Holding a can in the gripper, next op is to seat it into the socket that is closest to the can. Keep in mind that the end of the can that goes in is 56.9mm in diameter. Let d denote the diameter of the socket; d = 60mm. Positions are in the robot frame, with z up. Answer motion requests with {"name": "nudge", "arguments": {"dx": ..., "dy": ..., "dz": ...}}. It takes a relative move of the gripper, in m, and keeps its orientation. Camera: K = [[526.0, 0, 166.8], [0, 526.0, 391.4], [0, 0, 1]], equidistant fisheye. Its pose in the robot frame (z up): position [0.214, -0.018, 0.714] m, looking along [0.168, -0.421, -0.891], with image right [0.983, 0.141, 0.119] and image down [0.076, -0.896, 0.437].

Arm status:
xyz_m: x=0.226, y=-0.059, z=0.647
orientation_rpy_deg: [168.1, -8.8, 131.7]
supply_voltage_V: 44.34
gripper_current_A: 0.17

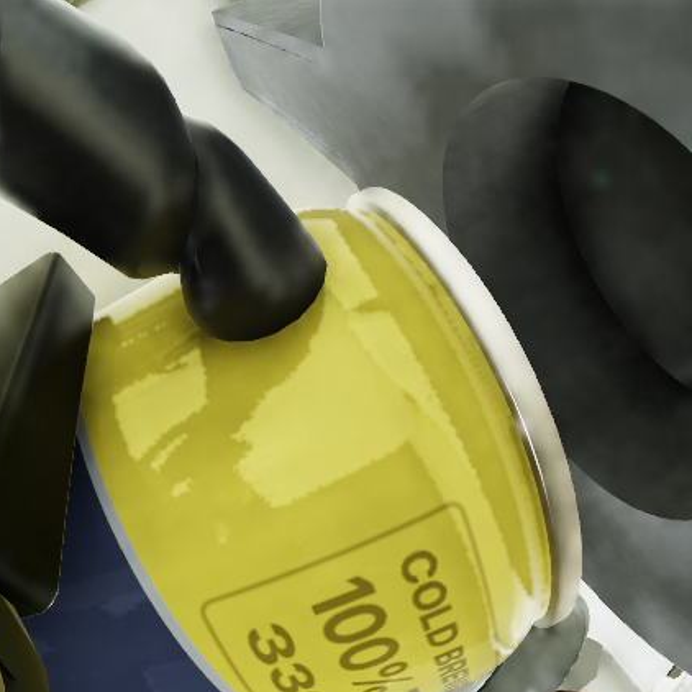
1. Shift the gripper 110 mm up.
{"name": "nudge", "arguments": {"dx": 0.000, "dy": 0.000, "dz": 0.110}}
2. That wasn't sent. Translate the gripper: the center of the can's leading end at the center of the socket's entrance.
{"name": "nudge", "arguments": {"dx": 0.016, "dy": 0.014, "dz": 0.000}}
